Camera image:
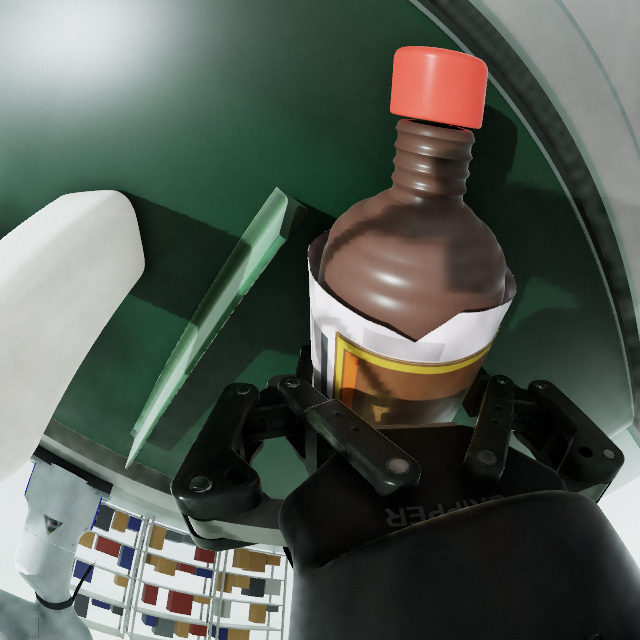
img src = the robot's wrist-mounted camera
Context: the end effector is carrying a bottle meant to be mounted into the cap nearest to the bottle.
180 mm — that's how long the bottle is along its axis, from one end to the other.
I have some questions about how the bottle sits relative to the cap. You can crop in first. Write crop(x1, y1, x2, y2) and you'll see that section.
crop(270, 0, 600, 330)
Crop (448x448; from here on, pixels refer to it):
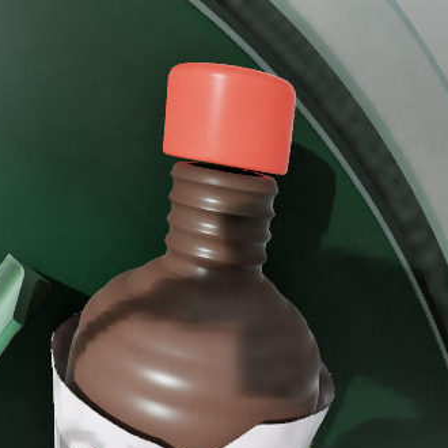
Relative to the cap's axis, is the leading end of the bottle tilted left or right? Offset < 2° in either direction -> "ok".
ok
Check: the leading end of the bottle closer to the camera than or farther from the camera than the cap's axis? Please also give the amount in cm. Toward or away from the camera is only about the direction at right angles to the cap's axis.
Unclear from this view: probably between 1.9 cm closer and 0.7 cm farther. A closer look or another angle would help.
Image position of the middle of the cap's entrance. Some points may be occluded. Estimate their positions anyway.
(225,161)
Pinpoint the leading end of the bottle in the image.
(226,169)
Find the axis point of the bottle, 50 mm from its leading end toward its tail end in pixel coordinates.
(197,359)
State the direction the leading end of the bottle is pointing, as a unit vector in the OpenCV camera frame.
[0.00, -0.76, -0.65]
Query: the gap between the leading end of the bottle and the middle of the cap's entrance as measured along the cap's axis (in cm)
0.2 cm
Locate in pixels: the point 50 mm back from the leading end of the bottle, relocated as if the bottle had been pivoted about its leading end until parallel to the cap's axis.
(195,359)
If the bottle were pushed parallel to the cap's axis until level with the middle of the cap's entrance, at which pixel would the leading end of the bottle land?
(226,161)
